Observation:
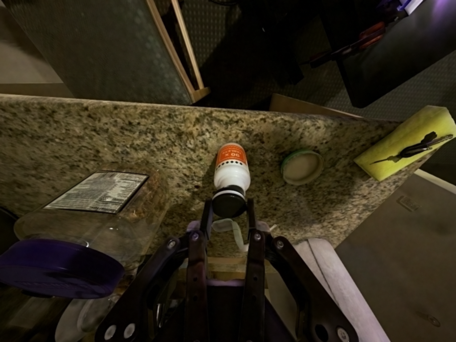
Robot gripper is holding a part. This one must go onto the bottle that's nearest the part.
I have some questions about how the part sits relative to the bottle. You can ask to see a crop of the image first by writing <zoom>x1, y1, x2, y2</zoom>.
<zoom>190, 150, 290, 250</zoom>
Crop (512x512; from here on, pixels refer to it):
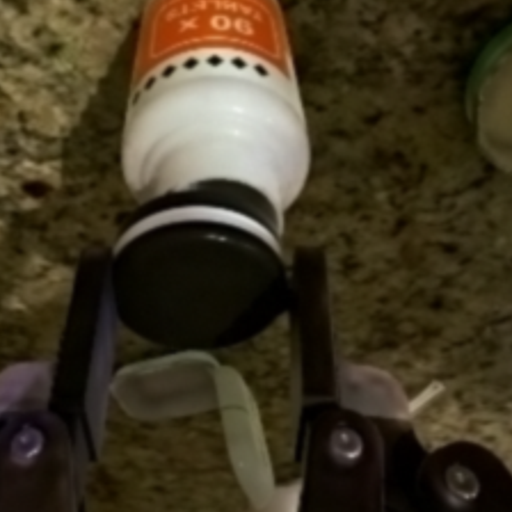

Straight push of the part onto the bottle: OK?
No. Move the part 0.5 cm right and 0.5 cm to the near side. Then guide it straight on.
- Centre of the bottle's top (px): (216, 225)
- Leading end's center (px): (197, 251)
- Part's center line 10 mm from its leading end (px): (197, 284)
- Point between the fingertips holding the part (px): (198, 271)
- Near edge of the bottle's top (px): (217, 174)
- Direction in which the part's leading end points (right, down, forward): [0.00, -0.58, 0.82]
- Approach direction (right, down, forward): [0.01, -0.56, 0.83]

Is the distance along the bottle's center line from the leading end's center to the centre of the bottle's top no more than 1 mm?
No
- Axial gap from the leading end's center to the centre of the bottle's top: 0.3 cm
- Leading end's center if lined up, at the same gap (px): (217, 235)
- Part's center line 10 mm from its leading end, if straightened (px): (197, 284)
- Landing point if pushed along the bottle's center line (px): (197, 241)
